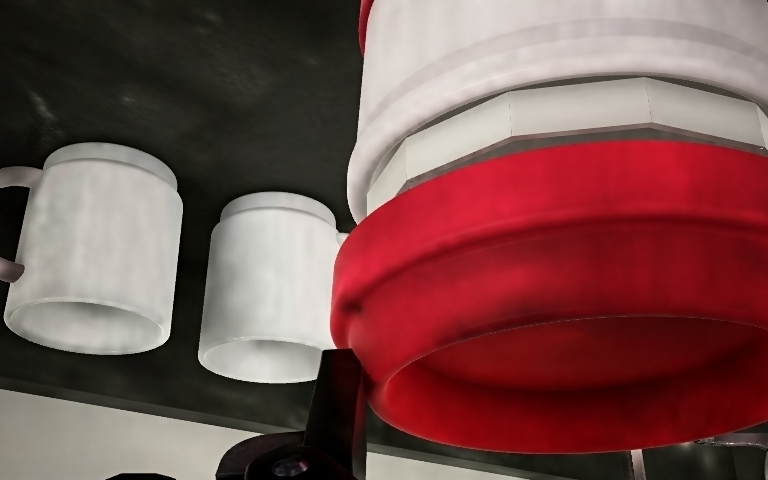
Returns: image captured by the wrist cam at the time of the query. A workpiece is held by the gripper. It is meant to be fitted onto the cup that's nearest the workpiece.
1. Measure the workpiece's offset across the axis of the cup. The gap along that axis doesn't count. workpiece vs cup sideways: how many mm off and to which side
0.7 mm, left
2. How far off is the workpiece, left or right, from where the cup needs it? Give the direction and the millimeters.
0.7 mm left
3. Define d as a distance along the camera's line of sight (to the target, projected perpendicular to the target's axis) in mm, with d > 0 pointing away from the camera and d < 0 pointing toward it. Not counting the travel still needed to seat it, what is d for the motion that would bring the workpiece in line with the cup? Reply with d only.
4.9
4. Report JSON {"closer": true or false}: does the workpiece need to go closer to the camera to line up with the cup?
{"closer": false}
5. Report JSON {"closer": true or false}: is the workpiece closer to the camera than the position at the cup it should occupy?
{"closer": true}
